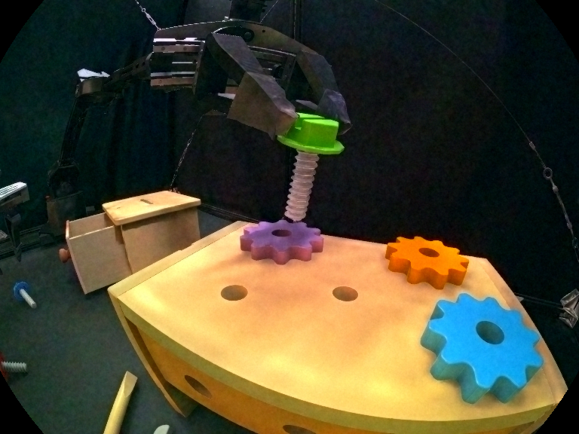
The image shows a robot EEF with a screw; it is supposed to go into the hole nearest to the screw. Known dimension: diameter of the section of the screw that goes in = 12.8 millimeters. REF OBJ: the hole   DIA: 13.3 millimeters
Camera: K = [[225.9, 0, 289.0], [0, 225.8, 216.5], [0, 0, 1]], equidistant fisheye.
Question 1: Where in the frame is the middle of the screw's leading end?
(293, 216)
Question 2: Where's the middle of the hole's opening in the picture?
(282, 232)
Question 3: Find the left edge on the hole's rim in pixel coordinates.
(271, 232)
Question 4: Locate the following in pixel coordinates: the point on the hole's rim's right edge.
(292, 233)
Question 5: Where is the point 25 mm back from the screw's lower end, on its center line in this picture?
(301, 179)
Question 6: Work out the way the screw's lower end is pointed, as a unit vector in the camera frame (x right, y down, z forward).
[-0.16, 0.81, 0.56]
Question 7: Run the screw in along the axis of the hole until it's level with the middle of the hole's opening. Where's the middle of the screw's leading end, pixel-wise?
(292, 236)
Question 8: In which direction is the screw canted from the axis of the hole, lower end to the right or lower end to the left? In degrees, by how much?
Left, 8°
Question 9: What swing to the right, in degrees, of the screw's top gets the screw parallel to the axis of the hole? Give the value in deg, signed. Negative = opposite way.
-8
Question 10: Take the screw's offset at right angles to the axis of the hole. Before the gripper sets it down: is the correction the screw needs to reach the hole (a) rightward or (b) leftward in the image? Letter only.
b
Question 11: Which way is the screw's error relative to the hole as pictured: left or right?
Right
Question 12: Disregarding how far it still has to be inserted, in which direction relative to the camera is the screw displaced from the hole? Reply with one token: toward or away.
toward
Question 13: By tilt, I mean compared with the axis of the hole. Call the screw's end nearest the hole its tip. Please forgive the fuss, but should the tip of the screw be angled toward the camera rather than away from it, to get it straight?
Yes
